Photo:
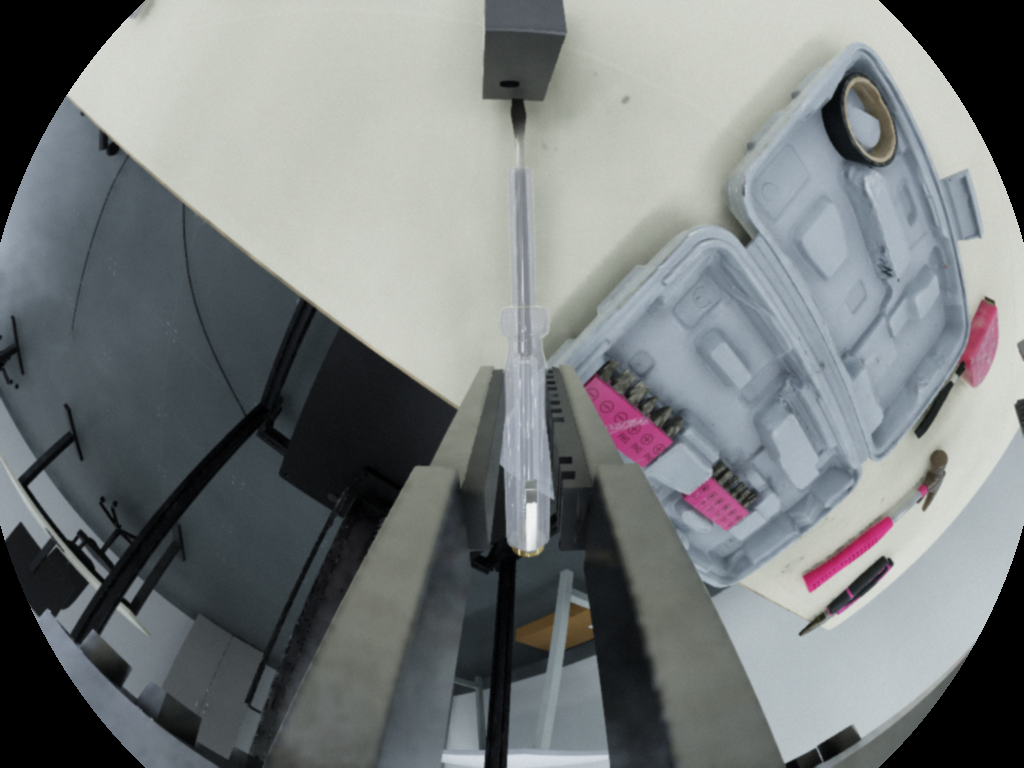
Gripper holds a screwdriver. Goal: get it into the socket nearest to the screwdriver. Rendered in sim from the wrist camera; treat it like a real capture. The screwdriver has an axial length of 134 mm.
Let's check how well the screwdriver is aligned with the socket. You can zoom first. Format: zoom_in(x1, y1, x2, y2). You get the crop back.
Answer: zoom_in(480, 70, 610, 200)
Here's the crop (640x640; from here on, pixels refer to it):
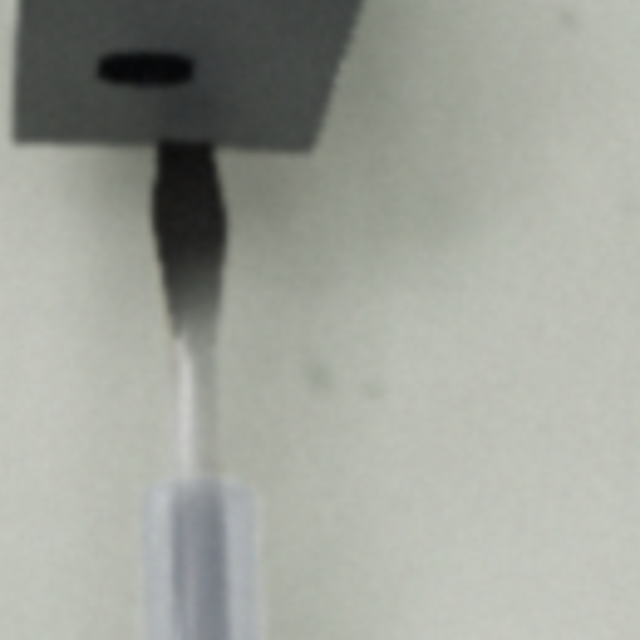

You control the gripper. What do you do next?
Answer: Shift the screwdriver 2.0 mm left and 6.8 mm toward the camera. Then slide it straight in.
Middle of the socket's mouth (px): (145, 69)
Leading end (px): (184, 143)
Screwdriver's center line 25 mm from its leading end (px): (198, 526)
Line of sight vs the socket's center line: 53.6°
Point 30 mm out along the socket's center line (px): (155, 550)
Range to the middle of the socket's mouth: 10.6 cm
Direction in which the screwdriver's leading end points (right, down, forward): [-0.03, -0.98, -0.21]

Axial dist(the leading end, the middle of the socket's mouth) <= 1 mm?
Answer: Yes
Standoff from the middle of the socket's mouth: 0.7 mm
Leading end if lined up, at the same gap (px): (146, 78)
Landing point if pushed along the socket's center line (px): (184, 134)
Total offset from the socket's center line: 7.1 mm
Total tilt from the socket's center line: 1.9°
